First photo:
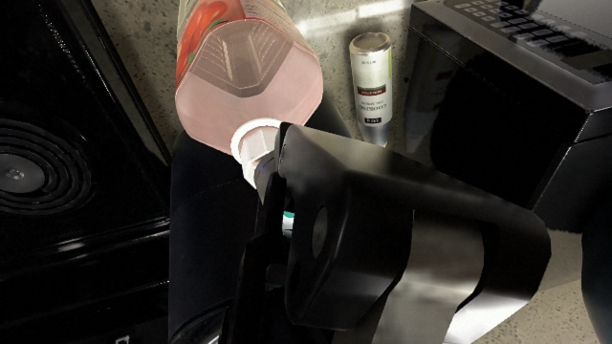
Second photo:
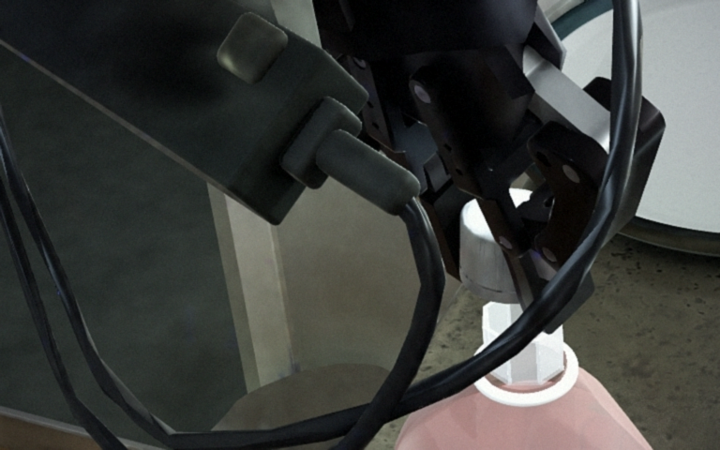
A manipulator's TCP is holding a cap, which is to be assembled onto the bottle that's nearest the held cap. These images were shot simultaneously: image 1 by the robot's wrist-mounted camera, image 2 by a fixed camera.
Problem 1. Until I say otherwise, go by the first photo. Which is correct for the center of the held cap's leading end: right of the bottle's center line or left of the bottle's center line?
Right

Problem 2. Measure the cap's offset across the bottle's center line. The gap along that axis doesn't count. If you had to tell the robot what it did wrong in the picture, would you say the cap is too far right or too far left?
I'd say it's too far right.

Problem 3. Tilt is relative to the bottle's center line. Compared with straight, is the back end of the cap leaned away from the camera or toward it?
Away from the camera

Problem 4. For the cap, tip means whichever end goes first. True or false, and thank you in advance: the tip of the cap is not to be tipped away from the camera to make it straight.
False

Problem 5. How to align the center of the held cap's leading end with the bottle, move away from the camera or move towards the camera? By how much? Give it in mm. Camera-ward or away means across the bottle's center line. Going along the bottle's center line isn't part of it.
5.3 mm away

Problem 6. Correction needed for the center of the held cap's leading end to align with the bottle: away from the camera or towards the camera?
Away

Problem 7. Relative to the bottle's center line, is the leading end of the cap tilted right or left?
Left

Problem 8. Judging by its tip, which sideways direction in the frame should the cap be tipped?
Right
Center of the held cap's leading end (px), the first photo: (288, 171)
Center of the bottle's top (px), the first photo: (270, 171)
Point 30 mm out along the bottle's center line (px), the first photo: (283, 220)
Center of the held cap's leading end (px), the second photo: (512, 273)
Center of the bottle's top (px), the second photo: (522, 315)
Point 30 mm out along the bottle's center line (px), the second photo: (516, 236)
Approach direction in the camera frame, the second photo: [0.10, 0.79, 0.60]
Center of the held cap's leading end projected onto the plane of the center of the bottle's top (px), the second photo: (513, 296)
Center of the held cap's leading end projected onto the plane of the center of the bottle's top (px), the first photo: (284, 158)

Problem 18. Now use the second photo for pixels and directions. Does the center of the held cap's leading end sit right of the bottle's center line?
No

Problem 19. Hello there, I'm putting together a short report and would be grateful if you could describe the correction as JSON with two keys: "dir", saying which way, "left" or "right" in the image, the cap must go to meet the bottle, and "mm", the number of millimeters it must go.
{"dir": "right", "mm": 2.1}
